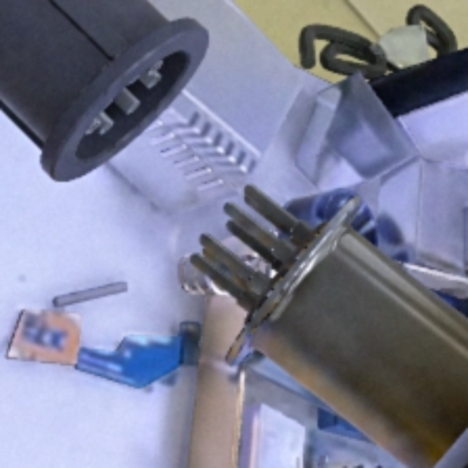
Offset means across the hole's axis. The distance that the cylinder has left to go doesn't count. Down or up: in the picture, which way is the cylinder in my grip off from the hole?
down
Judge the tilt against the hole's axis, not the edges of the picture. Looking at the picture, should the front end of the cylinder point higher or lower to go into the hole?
higher
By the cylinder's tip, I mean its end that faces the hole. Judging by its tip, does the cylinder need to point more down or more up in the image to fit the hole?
up
